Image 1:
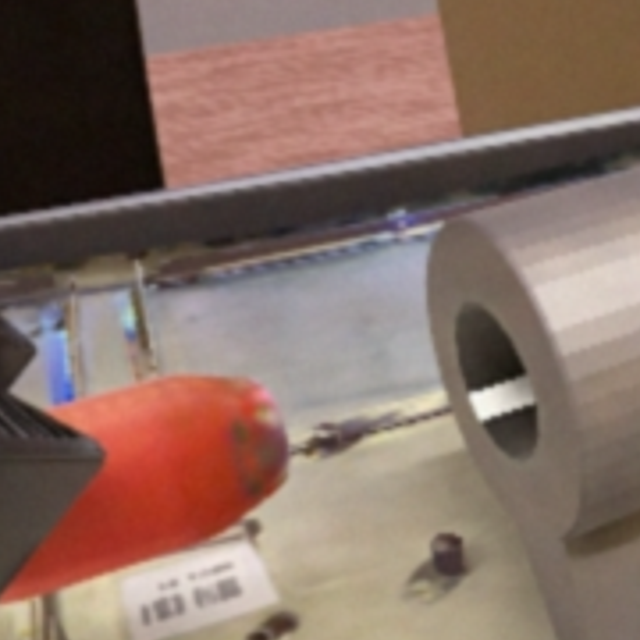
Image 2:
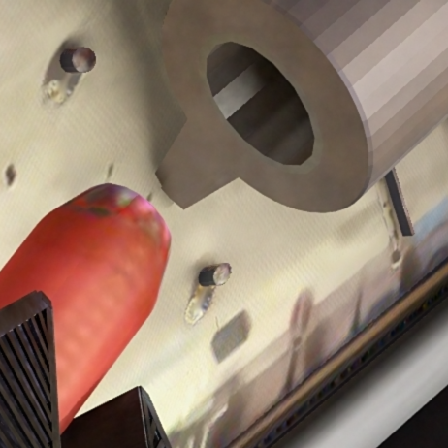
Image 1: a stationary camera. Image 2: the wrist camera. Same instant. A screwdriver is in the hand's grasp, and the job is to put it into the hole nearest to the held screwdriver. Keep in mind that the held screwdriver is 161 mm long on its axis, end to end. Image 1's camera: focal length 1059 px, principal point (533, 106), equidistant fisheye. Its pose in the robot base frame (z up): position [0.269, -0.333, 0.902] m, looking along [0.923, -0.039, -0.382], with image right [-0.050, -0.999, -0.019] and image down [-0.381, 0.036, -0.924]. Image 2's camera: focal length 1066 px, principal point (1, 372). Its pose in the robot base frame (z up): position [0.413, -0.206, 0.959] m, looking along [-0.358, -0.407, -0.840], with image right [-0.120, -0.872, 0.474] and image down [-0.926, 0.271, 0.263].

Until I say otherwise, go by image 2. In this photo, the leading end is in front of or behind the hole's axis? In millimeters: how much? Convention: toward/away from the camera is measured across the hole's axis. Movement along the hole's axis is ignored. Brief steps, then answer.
Image 2: leading end at (139, 208), hole at (258, 105)
Image 1: leading end at (272, 423), hole at (494, 383)
Let g be the gap along the axis, d the offset away from image 2's camera, and s the offset downward in image 2
s ≈ -0.2 mm
In image 2 it looks 24.3 mm out along the axis: 0.85 g + 0.52 d = 24.3
In image 1 it looks -3.6 mm across the axis (down is positive): 0.98 d + 0.2 s = -3.6
Solving: g = 30.8 mm, d = -3.6 mm
Final answer: In front, 3.6 mm
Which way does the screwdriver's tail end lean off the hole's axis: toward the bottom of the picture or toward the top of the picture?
Down
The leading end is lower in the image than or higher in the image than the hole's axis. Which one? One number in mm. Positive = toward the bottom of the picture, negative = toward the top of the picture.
-0.2
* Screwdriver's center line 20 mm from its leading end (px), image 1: (128, 473)
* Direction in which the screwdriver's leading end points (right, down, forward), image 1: [0.78, -0.19, 0.60]
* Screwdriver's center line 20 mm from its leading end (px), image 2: (66, 302)
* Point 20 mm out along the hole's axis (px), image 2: (177, 176)
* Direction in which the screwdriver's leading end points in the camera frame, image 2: [0.60, -0.78, 0.17]
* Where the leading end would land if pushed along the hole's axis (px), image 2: (266, 97)
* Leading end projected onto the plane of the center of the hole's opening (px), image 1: (487, 358)
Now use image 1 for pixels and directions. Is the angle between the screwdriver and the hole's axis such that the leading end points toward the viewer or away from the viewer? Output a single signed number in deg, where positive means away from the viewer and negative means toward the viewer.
11
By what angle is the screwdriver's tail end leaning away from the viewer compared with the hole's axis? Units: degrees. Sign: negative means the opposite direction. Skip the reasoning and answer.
-11
